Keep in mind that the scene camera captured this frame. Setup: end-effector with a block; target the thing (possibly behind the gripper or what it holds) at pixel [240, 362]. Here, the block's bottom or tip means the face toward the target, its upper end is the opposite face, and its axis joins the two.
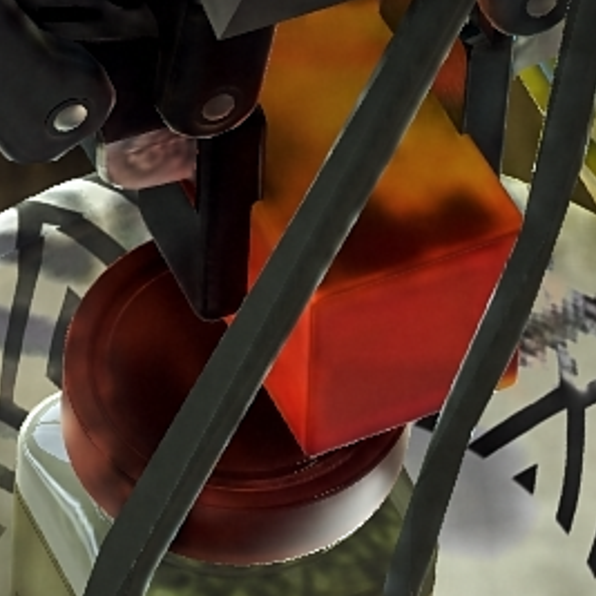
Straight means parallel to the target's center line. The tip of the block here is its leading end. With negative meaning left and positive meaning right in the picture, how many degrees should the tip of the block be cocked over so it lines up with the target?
-3°
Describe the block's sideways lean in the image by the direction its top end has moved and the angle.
Left, 3°
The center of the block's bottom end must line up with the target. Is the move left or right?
left
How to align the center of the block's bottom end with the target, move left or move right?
left
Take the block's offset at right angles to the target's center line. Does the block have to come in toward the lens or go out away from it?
in
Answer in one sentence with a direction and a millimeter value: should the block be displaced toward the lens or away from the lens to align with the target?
It should be displaced 11.8 mm toward the lens.
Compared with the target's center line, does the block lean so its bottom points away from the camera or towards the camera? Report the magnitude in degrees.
towards, 4 degrees
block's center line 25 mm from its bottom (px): (313, 117)
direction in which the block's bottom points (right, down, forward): [-0.01, 0.65, 0.76]
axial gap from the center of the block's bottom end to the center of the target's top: 0.0082 m
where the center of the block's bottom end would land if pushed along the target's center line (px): (302, 292)
